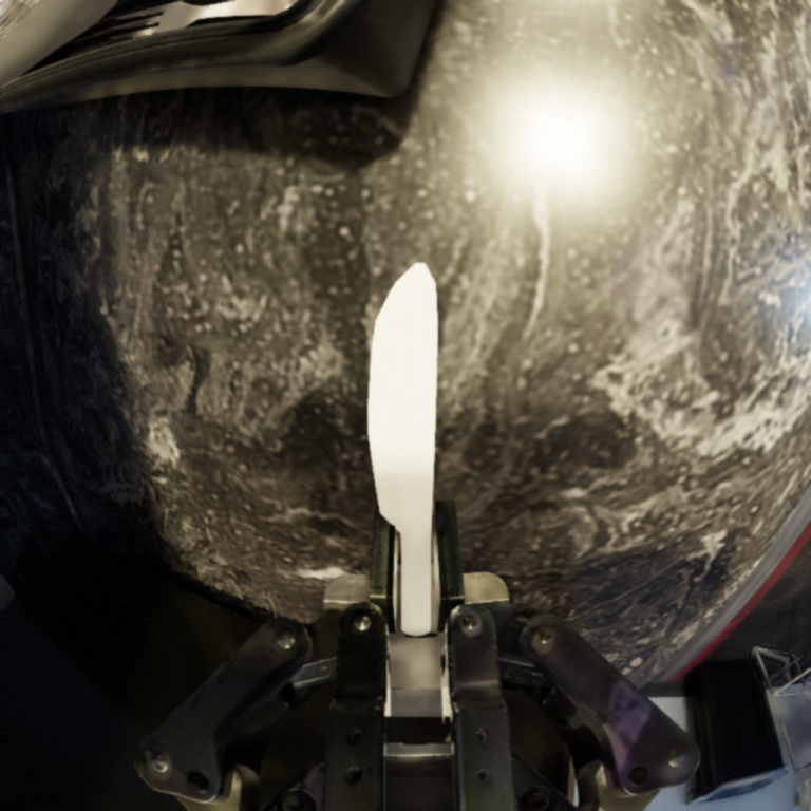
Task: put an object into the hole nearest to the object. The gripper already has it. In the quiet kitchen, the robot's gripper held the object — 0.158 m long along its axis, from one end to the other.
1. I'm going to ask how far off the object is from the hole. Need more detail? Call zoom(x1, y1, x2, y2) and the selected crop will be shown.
zoom(350, 570, 460, 680)
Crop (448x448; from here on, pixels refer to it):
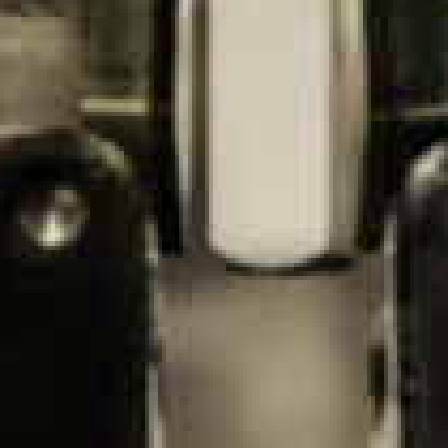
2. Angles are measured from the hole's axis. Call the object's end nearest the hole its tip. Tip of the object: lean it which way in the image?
Right
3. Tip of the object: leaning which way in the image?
Left
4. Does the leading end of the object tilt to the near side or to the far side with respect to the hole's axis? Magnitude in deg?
Far side, 9°
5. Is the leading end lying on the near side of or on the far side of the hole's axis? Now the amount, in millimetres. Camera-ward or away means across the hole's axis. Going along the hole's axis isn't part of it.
0 mm
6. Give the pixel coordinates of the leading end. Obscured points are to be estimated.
(269, 262)
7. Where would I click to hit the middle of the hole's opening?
(289, 266)
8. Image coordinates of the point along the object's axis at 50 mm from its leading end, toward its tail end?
(257, 44)
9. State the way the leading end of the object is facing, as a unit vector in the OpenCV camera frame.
[0.04, 0.82, 0.57]
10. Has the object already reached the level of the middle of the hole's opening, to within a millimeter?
Yes
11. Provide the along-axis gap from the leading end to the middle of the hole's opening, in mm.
1 mm
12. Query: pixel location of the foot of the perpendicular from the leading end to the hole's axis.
(289, 262)
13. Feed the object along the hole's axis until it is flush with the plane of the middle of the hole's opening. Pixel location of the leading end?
(270, 266)
